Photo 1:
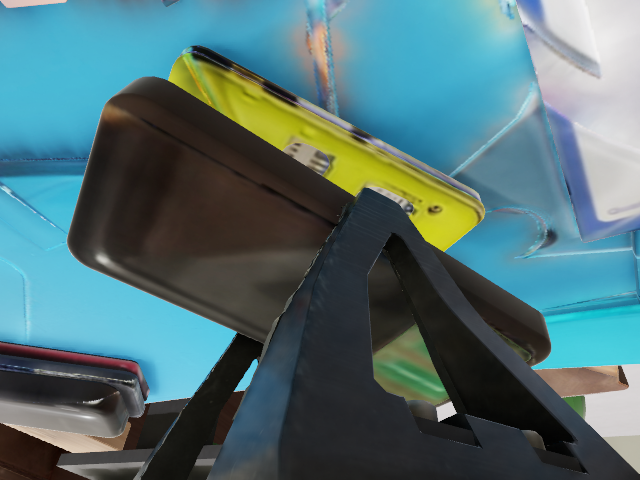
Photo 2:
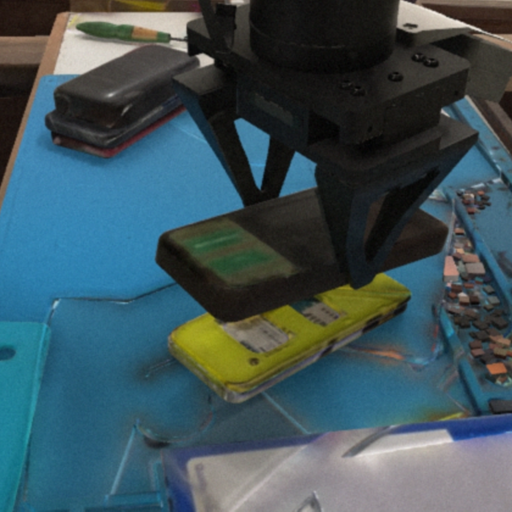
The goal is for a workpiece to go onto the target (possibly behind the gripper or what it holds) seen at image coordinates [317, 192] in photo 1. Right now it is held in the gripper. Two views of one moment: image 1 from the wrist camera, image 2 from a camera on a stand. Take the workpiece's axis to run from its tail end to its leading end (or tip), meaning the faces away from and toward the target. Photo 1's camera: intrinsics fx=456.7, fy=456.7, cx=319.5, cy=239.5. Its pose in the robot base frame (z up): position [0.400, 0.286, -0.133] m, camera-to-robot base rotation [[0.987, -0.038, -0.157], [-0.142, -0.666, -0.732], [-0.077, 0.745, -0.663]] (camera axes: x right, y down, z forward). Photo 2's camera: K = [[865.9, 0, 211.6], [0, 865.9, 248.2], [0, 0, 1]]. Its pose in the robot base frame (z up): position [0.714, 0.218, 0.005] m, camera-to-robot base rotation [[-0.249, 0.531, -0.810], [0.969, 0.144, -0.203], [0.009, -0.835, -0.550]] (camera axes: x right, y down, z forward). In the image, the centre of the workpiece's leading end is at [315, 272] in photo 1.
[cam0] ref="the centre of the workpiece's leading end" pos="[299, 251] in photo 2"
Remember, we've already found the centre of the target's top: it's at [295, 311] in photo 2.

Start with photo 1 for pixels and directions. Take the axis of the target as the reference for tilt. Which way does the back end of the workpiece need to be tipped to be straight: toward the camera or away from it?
The back end needs to be tipped away from the camera.
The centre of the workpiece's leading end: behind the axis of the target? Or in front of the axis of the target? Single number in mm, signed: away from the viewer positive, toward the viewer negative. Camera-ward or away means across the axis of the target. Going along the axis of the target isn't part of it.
-1
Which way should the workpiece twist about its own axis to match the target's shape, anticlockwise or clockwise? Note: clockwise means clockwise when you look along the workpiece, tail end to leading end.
Anticlockwise
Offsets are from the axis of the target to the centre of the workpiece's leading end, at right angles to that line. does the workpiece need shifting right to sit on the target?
no
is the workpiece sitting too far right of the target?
yes
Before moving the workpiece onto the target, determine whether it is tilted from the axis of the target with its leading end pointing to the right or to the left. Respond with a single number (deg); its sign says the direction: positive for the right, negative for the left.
4
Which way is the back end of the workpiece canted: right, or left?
It's canted left.
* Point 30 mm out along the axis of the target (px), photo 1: [309, 255]
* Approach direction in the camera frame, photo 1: [0.08, -0.74, 0.66]
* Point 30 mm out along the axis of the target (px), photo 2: [299, 260]
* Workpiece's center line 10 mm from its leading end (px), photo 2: [302, 233]
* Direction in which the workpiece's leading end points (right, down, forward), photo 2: [-0.10, 0.85, 0.52]
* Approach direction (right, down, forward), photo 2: [-0.01, 0.84, 0.55]
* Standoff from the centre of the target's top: 37 mm
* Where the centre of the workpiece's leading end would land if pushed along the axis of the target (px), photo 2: [294, 314]
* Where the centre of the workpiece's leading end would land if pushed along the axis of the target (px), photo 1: [324, 192]
